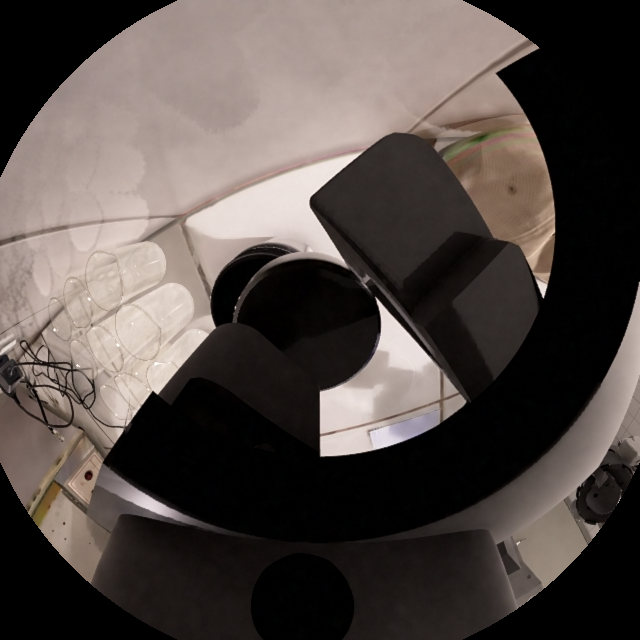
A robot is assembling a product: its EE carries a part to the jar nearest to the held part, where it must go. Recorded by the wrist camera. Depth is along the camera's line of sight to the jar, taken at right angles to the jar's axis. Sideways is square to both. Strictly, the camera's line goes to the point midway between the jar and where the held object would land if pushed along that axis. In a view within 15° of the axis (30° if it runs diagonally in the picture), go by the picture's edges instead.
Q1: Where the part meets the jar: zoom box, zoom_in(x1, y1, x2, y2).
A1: zoom_in(90, 120, 460, 490)
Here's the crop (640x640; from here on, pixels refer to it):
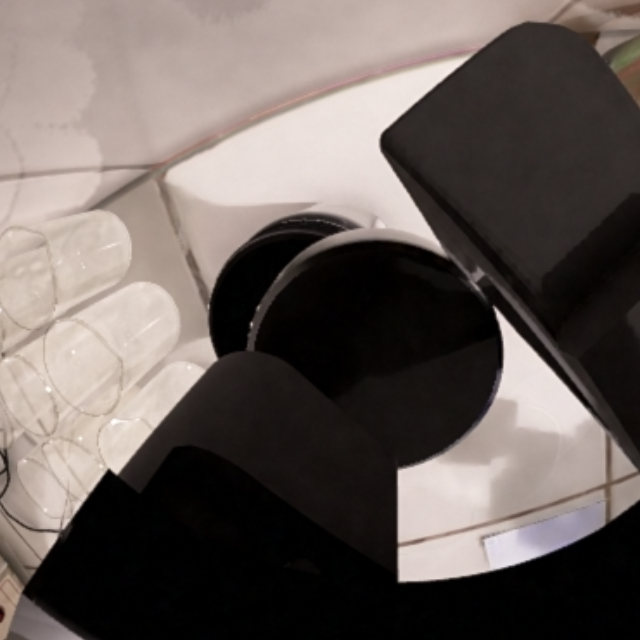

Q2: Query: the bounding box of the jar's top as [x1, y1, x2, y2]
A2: [206, 232, 395, 415]

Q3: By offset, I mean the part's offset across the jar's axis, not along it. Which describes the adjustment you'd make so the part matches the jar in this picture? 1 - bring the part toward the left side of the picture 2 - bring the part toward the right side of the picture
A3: 1

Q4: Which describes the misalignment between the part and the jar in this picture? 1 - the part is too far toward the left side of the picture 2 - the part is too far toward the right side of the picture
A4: 2

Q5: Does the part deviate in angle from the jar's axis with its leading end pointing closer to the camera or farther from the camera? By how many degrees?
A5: 1 degree closer

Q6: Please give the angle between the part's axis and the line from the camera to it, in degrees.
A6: 25

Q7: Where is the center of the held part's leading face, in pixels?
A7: (375, 345)

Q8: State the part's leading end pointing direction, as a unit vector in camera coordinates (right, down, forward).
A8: [-0.06, -0.42, 0.90]

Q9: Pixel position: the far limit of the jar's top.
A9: (275, 411)

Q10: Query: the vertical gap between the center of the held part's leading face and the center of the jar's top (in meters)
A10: 0.004

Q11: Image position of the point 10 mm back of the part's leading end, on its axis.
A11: (375, 361)

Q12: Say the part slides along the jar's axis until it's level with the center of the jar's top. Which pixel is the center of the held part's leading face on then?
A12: (375, 339)

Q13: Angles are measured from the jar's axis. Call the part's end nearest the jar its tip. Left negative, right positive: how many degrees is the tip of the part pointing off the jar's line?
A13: -4°

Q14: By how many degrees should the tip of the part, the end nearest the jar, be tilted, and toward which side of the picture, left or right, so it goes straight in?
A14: 4° to the right

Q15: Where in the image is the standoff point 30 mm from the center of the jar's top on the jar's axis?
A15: (269, 380)

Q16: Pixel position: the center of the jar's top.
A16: (296, 332)

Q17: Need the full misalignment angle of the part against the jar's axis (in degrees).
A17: 4
